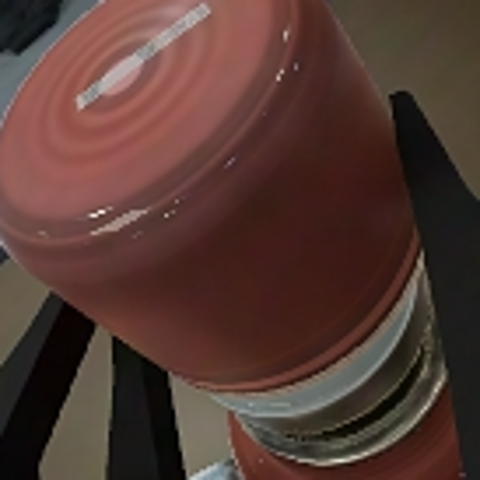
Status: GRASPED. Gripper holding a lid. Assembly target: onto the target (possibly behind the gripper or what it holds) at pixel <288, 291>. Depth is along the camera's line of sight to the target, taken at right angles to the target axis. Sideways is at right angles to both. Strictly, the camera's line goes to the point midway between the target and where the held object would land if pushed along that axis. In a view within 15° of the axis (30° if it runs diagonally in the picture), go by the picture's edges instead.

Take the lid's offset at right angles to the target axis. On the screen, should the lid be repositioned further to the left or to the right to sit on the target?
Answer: It should be repositioned further to the left.

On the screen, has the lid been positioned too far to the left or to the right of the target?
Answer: It has been positioned too far to the right.

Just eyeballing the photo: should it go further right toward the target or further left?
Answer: It should go further left.

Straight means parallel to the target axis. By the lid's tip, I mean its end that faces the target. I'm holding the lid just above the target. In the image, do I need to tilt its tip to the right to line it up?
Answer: No

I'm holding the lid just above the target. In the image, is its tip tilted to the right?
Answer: Yes

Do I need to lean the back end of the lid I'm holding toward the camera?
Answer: No.

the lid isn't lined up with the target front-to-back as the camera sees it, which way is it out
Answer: back, away from the camera
